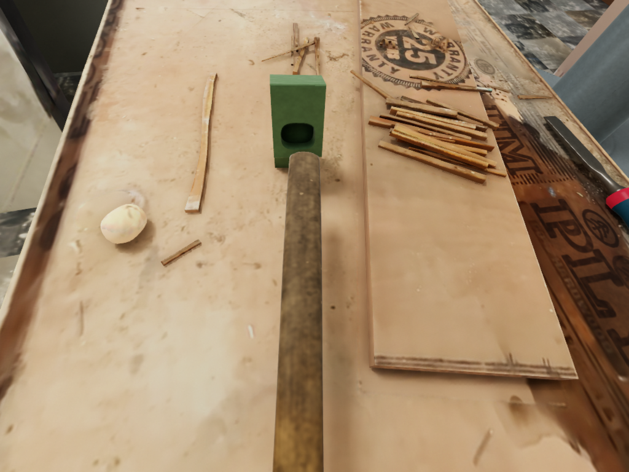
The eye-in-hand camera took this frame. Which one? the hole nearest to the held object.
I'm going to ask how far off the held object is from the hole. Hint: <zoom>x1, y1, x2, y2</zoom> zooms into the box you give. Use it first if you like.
<zoom>220, 70, 420, 270</zoom>
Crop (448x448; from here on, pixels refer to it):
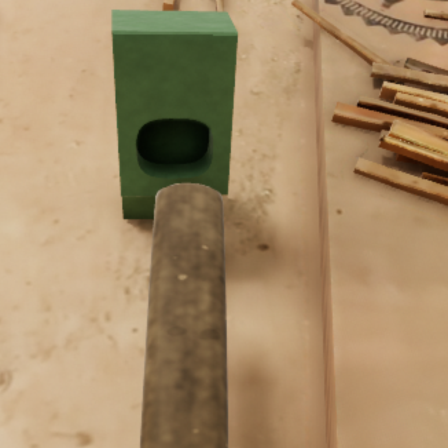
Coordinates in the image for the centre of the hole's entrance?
(175, 149)
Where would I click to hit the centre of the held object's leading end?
(189, 197)
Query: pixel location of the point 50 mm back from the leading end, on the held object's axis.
(187, 312)
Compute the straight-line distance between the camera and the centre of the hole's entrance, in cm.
27.0 cm
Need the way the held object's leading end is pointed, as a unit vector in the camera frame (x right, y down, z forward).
[0.00, -0.87, 0.49]
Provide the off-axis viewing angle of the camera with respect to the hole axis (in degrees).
23°
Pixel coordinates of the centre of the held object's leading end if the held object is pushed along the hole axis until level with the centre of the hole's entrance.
(181, 158)
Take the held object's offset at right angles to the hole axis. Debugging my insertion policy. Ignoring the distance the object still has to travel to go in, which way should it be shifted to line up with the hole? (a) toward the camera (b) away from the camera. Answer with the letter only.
a
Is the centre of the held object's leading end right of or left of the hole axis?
right
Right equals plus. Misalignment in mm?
1.9 mm
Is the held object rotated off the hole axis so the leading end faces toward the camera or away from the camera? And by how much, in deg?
toward, 18°
